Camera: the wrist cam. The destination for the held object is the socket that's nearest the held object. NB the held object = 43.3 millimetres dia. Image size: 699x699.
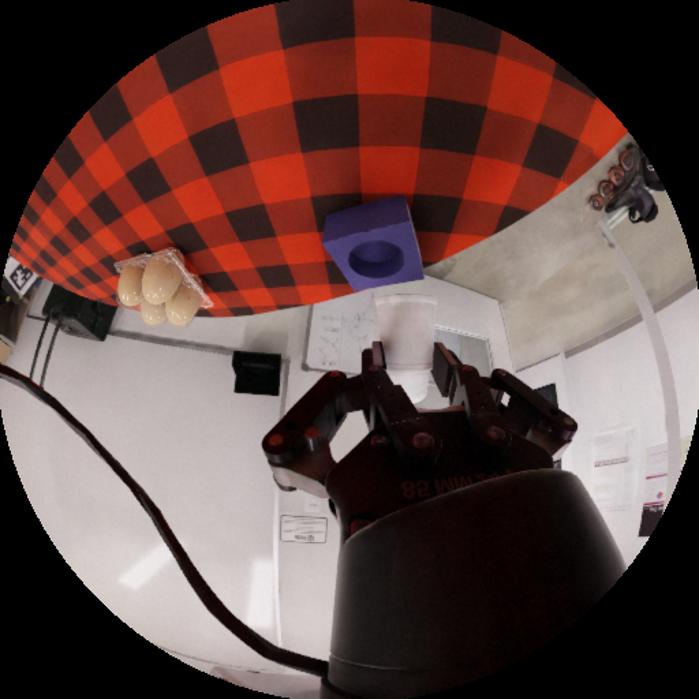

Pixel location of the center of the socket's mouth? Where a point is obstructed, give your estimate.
(376, 260)
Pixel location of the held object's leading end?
(406, 298)
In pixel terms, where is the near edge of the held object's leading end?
(407, 293)
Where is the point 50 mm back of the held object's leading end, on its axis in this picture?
(406, 370)
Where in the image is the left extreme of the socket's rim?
(348, 262)
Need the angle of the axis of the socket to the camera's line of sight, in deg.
47°
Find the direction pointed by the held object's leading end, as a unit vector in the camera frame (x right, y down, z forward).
[-0.01, -1.00, -0.05]
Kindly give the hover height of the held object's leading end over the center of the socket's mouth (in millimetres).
41 mm
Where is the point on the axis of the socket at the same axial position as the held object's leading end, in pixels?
(377, 302)
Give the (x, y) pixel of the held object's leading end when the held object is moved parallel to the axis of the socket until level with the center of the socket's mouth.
(401, 256)
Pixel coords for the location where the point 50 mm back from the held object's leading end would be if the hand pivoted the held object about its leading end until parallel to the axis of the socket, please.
(410, 367)
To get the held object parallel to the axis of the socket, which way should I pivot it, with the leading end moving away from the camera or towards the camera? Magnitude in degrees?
Away, 25°
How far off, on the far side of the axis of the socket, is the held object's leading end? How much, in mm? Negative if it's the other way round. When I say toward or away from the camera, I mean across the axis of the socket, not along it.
-4
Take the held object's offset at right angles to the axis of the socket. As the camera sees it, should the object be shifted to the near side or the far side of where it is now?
the far side
